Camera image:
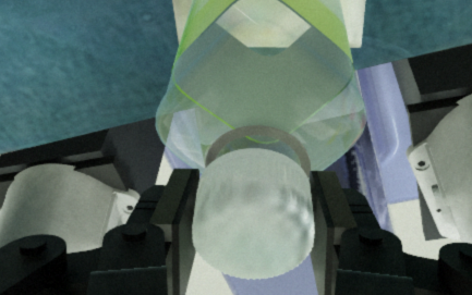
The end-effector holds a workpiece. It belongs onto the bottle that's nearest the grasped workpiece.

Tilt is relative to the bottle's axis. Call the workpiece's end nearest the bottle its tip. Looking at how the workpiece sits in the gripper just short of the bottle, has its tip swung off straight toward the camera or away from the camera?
Its tip has swung 3° away from the camera.

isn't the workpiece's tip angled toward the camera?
no

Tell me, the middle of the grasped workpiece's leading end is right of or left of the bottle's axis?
left

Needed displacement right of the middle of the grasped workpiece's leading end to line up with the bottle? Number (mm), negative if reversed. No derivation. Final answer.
0.7

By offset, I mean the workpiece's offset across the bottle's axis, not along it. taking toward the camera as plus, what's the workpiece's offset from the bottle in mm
+1.8 mm

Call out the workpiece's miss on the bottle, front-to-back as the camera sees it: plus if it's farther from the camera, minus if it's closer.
-1.8 mm
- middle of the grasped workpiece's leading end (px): x=254, y=192
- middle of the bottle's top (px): x=257, y=168
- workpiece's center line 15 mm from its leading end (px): x=253, y=232
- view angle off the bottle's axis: 44°
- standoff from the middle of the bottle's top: 11.3 mm
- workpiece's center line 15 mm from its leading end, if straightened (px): x=252, y=234
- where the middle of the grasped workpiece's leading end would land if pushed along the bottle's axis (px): x=255, y=164
